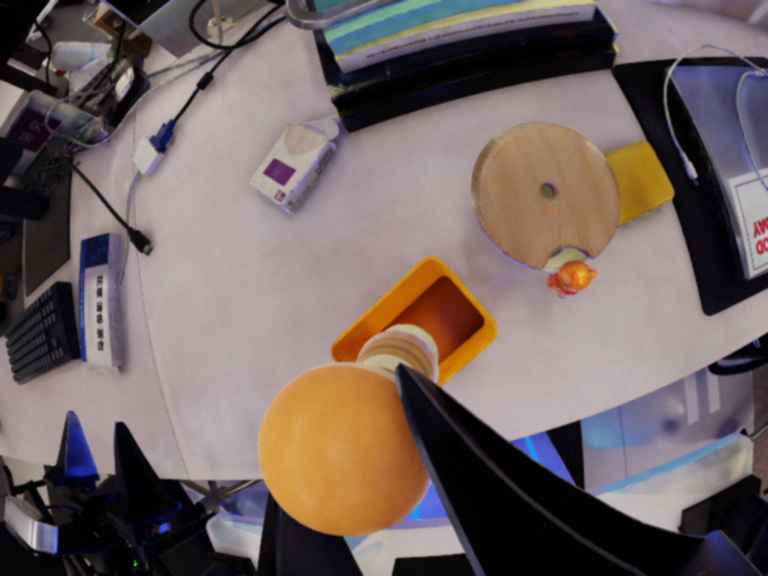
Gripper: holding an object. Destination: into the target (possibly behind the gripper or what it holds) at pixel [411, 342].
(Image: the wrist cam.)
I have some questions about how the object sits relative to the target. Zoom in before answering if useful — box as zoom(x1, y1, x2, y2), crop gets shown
zoom(260, 170, 590, 500)
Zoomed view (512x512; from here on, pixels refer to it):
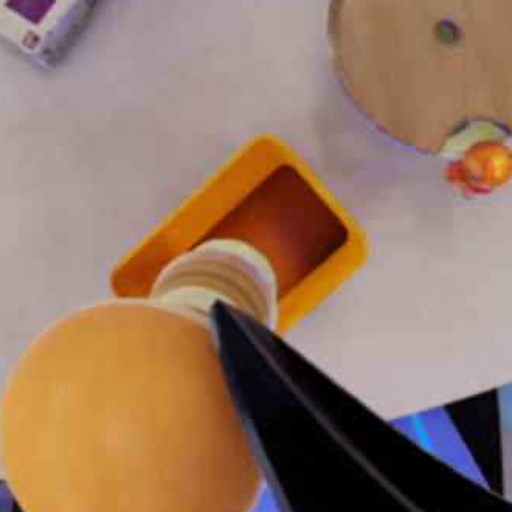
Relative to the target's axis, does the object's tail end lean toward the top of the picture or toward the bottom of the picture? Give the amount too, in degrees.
9.0° down
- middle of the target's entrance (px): (234, 267)
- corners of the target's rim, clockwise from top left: (106, 280), (267, 131), (373, 249), (201, 392)
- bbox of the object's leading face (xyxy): [178, 238, 276, 334]
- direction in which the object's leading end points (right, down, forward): [0.24, -0.11, 0.97]
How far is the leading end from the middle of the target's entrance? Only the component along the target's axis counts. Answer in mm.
Unclear when looking along the axis: probably 27 to 48 mm. A side view would help.
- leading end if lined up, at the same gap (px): (216, 279)
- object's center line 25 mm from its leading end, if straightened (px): (209, 301)
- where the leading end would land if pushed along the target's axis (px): (243, 274)
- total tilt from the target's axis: 9.0°
